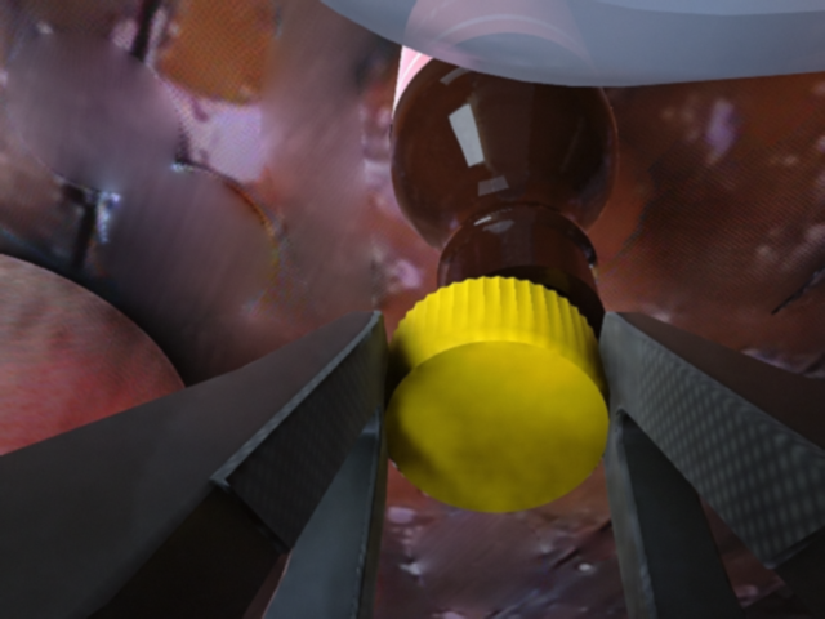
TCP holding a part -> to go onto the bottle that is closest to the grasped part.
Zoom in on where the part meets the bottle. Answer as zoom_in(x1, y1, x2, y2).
zoom_in(260, 70, 720, 530)
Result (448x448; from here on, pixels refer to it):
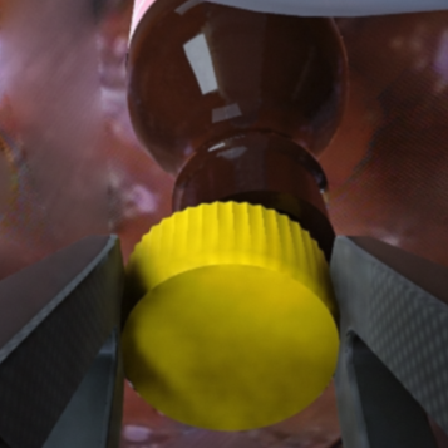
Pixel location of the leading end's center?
(225, 292)
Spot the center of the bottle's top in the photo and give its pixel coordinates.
(255, 254)
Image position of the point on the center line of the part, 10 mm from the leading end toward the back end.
(227, 334)
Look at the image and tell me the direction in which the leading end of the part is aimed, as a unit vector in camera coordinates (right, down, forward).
[0.07, -0.52, 0.85]
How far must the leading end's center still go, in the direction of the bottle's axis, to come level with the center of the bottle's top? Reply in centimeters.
0.85 cm
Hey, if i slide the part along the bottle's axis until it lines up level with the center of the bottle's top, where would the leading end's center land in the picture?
(222, 254)
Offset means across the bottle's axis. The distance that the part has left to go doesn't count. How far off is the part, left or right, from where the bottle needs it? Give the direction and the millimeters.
5.2 mm left
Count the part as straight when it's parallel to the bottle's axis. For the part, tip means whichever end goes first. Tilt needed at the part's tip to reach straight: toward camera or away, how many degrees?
Toward, 8°
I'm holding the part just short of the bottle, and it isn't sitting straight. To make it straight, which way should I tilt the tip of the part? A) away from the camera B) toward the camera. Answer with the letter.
B
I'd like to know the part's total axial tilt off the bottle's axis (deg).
8 deg
